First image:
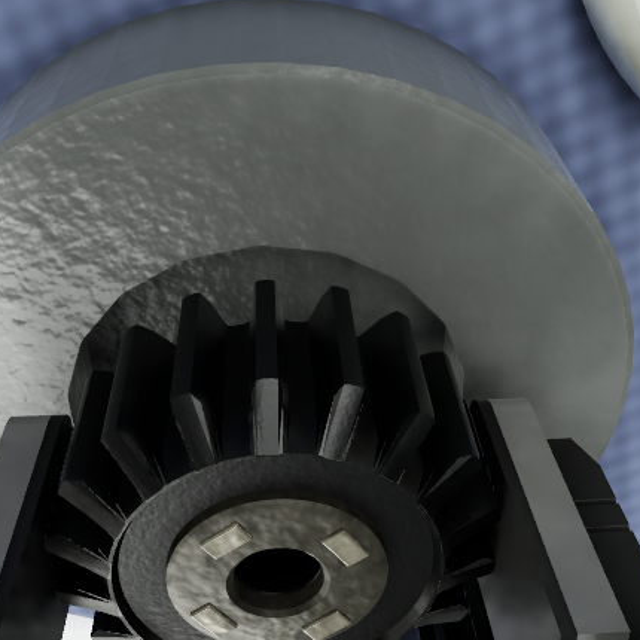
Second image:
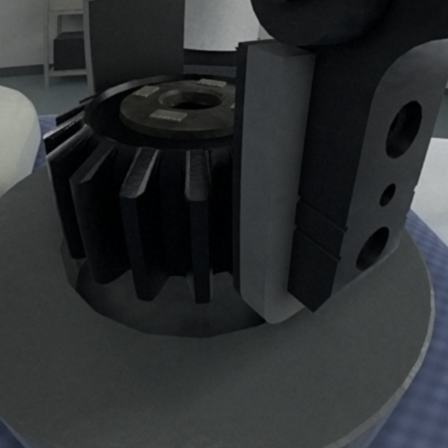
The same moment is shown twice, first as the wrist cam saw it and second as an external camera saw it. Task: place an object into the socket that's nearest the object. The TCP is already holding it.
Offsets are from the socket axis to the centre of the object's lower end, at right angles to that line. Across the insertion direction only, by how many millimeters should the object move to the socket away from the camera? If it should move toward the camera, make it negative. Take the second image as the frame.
-0.7 mm

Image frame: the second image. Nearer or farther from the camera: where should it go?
nearer

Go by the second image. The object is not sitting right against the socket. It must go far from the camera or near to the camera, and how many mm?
Near to the camera, by 0.7 mm.

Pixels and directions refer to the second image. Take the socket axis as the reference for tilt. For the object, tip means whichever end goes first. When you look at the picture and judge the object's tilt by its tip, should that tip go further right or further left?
The tip should go further left.

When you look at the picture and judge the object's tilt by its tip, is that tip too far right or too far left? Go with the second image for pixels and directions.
The tip is too far right.

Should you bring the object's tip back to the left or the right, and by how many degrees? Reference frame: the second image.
The left, 2.2°
